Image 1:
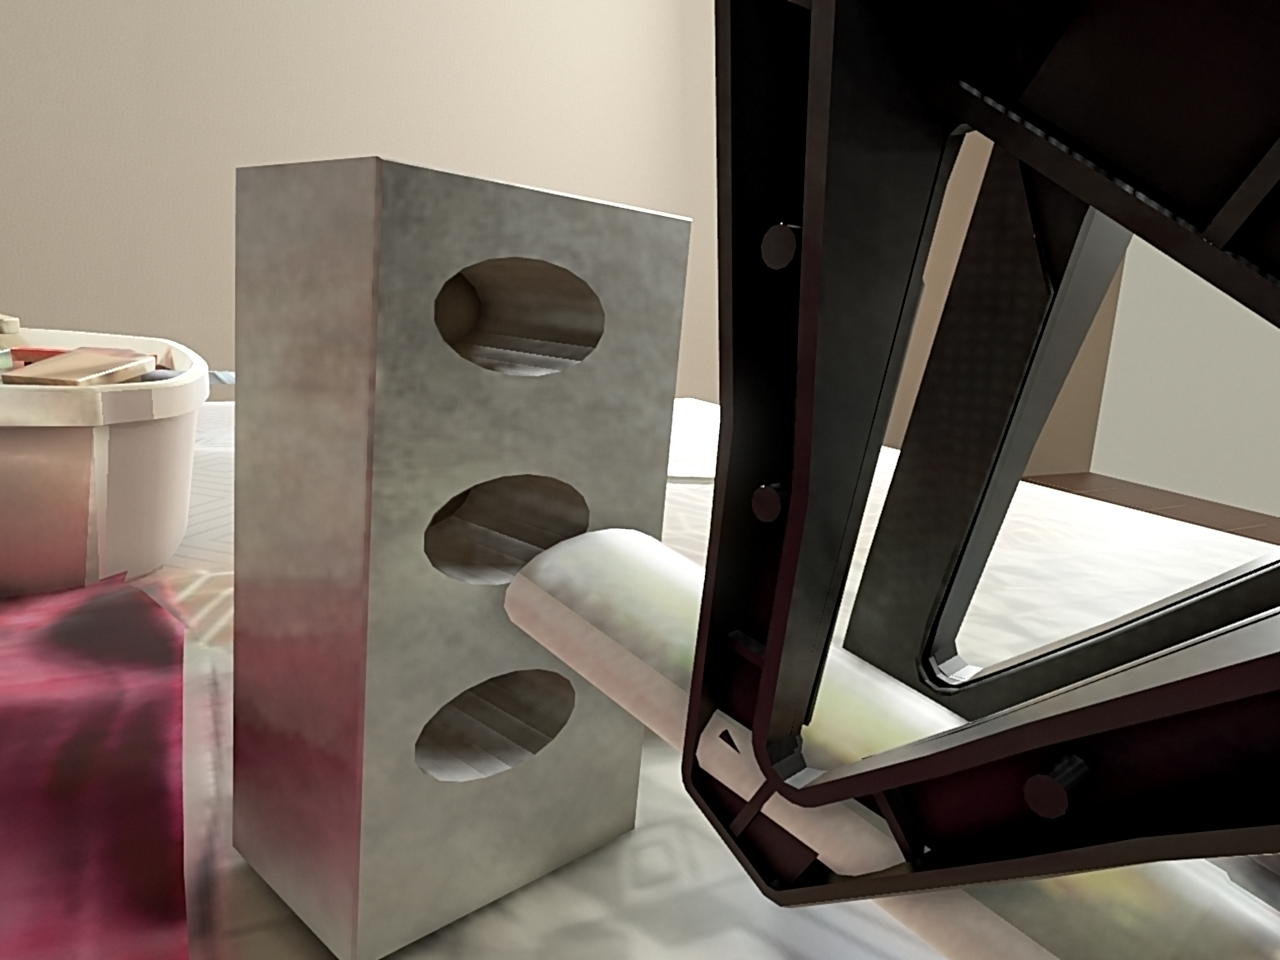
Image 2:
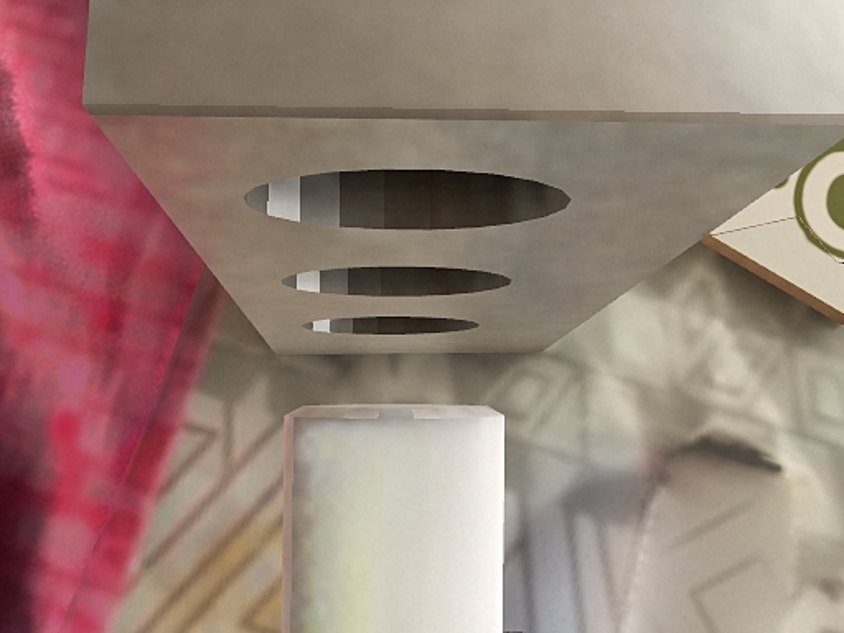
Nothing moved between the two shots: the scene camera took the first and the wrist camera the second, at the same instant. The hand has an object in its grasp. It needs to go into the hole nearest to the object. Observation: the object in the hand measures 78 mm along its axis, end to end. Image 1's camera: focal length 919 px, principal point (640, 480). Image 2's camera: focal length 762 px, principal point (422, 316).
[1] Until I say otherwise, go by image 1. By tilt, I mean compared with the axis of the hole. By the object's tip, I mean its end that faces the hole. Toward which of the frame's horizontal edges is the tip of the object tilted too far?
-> Toward the top edge
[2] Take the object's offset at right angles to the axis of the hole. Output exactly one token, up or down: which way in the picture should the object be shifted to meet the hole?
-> up
